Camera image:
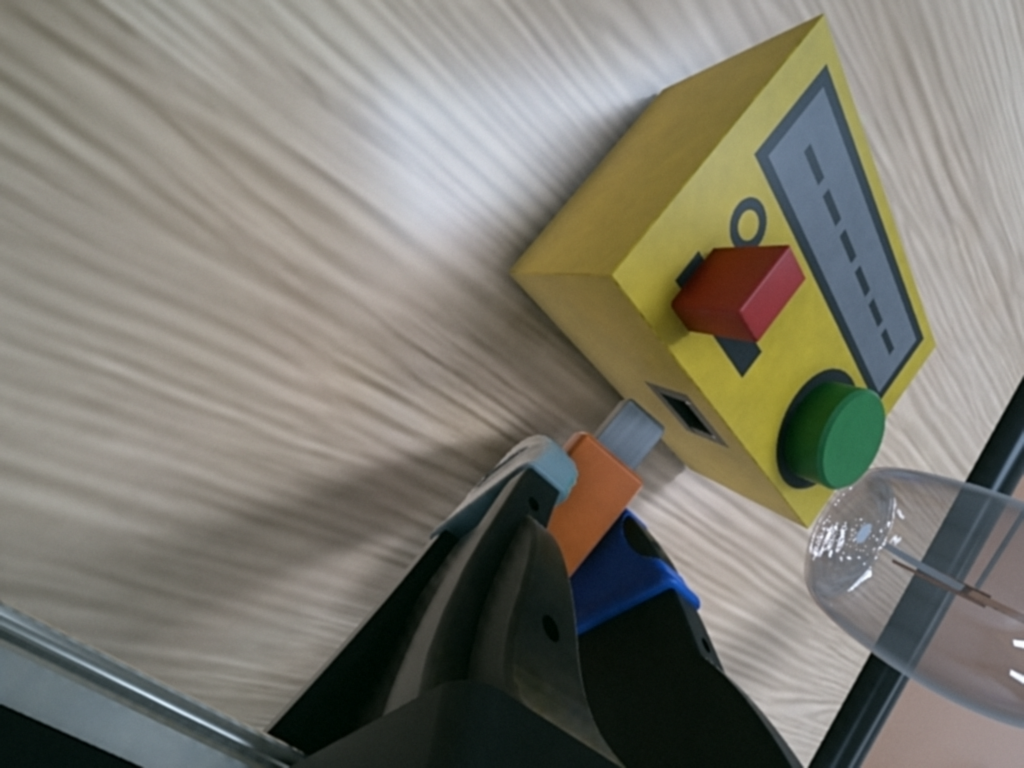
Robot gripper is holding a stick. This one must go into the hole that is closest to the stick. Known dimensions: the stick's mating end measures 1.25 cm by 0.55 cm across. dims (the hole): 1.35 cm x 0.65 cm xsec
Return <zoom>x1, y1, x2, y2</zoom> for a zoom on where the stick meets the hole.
<zoom>540, 330, 860, 650</zoom>
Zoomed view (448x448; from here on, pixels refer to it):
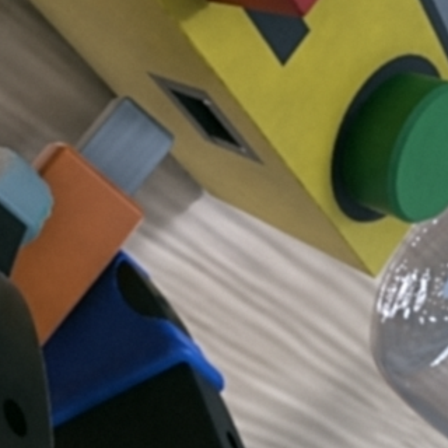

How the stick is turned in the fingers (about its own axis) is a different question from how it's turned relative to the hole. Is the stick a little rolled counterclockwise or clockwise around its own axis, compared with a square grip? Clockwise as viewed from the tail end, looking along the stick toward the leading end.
counterclockwise

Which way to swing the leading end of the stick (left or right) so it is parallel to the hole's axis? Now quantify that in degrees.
2° left

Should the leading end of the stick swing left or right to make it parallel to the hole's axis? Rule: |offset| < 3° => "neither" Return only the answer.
neither

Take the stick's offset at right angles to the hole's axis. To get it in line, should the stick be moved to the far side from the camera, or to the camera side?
To the far side from the camera, 5 mm.

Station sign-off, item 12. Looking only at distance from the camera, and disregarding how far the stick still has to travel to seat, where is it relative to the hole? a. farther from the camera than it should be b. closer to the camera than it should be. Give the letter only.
b

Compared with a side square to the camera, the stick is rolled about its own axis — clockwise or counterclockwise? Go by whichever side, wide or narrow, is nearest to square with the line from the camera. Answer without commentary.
clockwise

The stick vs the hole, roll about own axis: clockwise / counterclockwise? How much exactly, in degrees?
27° counterclockwise

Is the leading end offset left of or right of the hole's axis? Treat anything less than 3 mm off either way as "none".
left

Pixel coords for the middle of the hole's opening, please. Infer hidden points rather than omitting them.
x=205, y=118

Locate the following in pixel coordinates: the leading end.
x=148, y=115

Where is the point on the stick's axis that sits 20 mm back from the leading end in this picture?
x=79, y=199

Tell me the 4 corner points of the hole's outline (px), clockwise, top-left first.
x=171, y=90, x=202, y=101, x=239, y=146, x=208, y=133

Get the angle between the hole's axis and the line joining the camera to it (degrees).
74

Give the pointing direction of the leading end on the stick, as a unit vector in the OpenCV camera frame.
[0.65, -0.76, 0.09]

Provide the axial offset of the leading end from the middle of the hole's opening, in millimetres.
7

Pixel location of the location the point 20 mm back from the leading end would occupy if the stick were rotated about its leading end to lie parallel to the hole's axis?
x=81, y=202

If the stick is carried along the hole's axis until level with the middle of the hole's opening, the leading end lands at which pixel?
x=170, y=85

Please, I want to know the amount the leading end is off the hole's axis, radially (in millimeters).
10
